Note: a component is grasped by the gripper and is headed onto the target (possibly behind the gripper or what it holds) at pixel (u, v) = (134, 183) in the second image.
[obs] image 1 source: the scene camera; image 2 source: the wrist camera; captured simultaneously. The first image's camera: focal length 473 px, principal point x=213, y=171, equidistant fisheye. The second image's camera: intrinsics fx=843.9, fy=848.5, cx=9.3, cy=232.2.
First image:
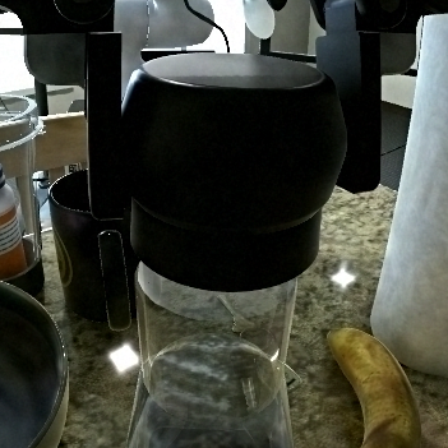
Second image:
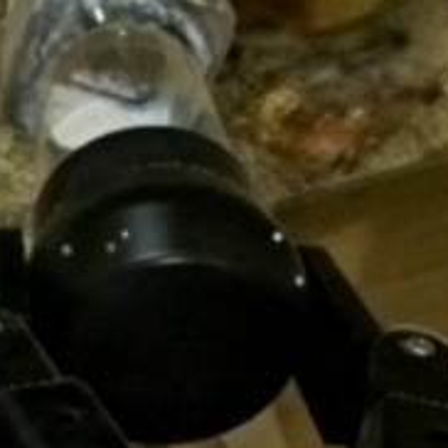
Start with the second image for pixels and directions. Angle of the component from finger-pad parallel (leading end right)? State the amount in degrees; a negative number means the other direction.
0
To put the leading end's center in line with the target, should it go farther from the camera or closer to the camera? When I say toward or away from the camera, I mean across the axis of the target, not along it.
Closer
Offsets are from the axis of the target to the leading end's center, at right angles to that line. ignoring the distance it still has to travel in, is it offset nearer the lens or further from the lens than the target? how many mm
further from the lens, 3 mm
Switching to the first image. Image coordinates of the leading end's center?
x=225, y=234
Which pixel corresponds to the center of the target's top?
x=216, y=269
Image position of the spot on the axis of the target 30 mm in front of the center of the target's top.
x=219, y=166
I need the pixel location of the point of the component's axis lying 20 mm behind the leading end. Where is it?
x=229, y=161
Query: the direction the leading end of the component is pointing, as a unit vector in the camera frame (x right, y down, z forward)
[-0.04, 0.91, 0.40]
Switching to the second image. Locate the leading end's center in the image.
x=144, y=224
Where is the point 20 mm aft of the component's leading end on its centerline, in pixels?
x=155, y=283
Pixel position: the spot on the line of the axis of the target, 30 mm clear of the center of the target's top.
x=148, y=263
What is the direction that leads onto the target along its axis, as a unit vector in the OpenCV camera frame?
[0.03, -0.56, 0.83]
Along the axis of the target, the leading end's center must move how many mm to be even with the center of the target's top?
13 mm
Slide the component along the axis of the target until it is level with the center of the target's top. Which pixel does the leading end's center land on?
x=138, y=193
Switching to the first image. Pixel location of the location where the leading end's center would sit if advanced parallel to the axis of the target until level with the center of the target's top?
x=223, y=274
